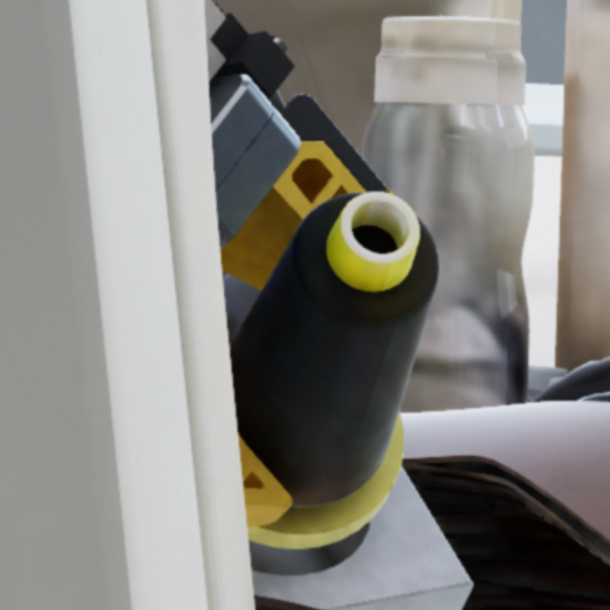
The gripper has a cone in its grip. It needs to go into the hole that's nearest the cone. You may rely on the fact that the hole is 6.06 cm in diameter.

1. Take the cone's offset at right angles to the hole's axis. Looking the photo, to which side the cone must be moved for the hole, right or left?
Left

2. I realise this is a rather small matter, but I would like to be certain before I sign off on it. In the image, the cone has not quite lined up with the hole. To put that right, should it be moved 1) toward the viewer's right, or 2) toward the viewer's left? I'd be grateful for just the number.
2

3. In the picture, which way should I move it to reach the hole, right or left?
left

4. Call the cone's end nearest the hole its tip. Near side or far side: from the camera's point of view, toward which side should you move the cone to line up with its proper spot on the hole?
Near side

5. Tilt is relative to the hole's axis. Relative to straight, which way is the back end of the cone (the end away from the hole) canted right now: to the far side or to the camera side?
Camera side

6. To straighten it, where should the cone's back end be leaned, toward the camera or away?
It should be leaned away from the camera.
